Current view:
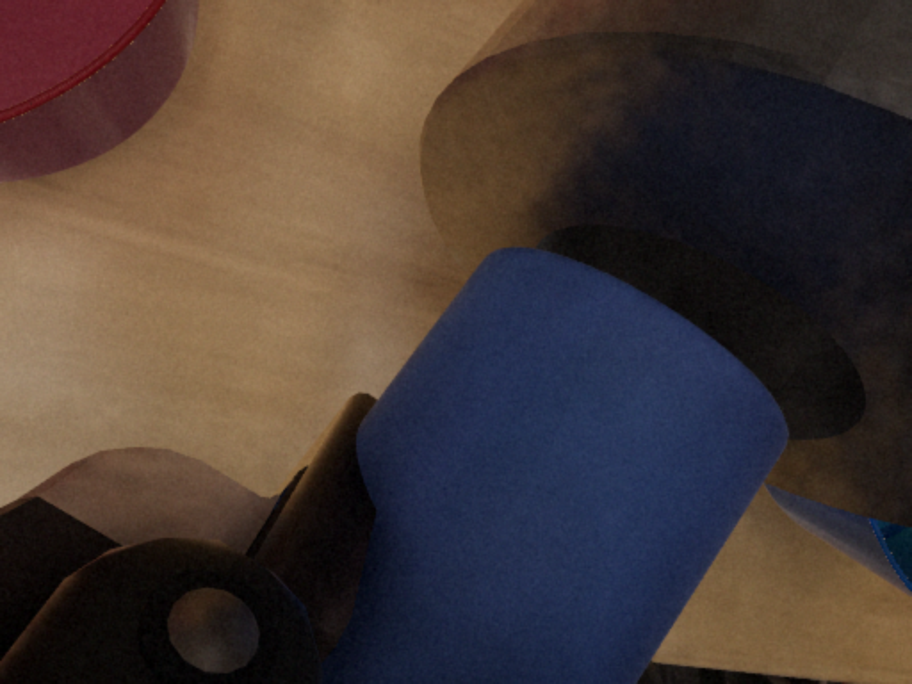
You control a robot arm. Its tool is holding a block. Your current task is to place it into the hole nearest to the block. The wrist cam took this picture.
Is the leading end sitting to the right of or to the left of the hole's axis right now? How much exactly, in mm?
left, 4.2 mm

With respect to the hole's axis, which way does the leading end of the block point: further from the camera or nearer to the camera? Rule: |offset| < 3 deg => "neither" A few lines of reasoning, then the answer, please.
If it were straight, the block would be seen about 69° from end-on
It's seen about 74° from end-on
Its tail end leans 74 - 69 = 5° further from the camera, so its leading end points nearer to the camera
So: nearer

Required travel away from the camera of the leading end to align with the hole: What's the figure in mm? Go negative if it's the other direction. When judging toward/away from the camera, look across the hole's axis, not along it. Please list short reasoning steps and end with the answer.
Leading end at (619, 348), hole at (668, 341)
Gap along the axis ≈ 4.8 mm
Pushed straight in, it lands at (640, 316)
Its miss has a component of 8.2 px nearer to the camera
Scale that way ≈ 3.58 px/mm
Offset = 8.2 / 3.58 = 2.3 mm
So: 2.3

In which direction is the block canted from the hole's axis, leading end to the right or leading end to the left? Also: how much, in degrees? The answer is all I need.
right, 1 deg

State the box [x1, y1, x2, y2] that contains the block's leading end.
[488, 240, 794, 445]

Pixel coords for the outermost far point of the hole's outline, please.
(635, 383)

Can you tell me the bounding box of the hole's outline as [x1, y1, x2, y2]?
[531, 224, 863, 439]

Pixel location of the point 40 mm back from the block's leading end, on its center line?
(413, 644)

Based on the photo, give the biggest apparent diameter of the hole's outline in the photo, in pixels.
367 px

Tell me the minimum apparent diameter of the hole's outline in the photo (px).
151 px

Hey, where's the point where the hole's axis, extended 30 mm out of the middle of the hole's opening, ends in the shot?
(528, 557)

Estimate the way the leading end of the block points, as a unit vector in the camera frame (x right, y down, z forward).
[0.59, -0.80, 0.11]

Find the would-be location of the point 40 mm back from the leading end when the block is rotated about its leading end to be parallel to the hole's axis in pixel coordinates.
(410, 658)
